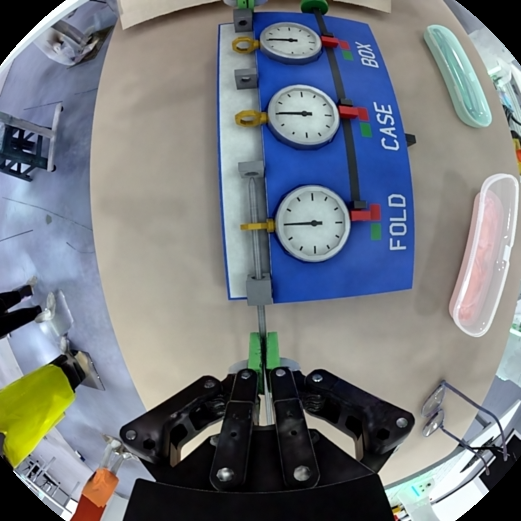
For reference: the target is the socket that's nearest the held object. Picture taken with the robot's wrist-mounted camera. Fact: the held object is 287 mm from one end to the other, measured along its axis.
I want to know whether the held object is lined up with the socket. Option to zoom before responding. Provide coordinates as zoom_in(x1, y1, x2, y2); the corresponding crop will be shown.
zoom_in(210, 140, 310, 240)
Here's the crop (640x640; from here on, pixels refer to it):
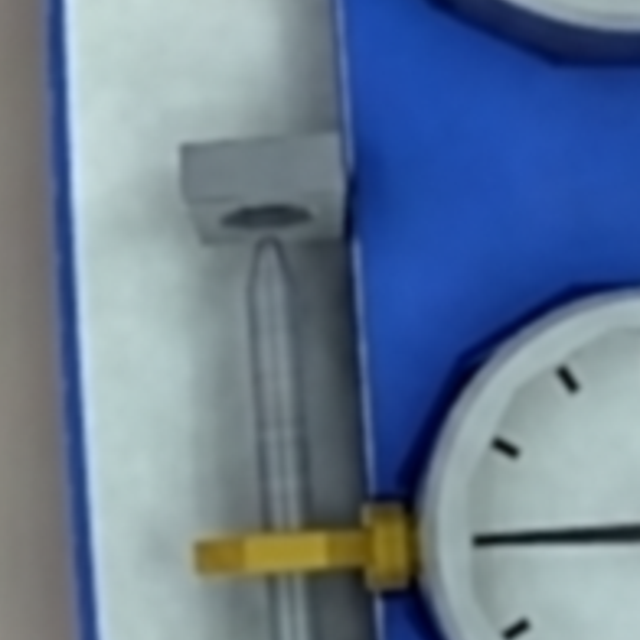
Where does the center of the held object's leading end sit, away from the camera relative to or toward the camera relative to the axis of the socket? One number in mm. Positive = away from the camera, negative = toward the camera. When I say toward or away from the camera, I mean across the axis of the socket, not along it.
-3
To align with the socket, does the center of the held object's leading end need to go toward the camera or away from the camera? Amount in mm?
Away, 3 mm
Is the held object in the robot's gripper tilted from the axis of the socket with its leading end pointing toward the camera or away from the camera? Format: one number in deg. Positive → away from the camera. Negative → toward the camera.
1
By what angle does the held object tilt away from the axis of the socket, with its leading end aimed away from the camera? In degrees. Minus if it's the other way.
1
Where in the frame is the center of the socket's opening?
(267, 215)
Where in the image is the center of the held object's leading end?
(268, 238)
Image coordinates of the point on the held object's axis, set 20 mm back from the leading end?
(282, 443)
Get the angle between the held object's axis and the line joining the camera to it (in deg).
78°
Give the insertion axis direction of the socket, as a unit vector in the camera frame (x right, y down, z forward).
[-0.06, -0.98, -0.17]
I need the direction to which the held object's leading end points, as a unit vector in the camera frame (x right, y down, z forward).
[-0.07, -0.99, -0.16]
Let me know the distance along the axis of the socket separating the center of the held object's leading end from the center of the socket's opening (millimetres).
3 mm
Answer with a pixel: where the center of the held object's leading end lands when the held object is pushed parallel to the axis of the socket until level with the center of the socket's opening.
(266, 210)
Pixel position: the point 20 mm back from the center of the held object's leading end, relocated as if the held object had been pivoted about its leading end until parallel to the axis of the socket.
(279, 444)
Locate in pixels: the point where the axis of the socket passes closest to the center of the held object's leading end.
(268, 243)
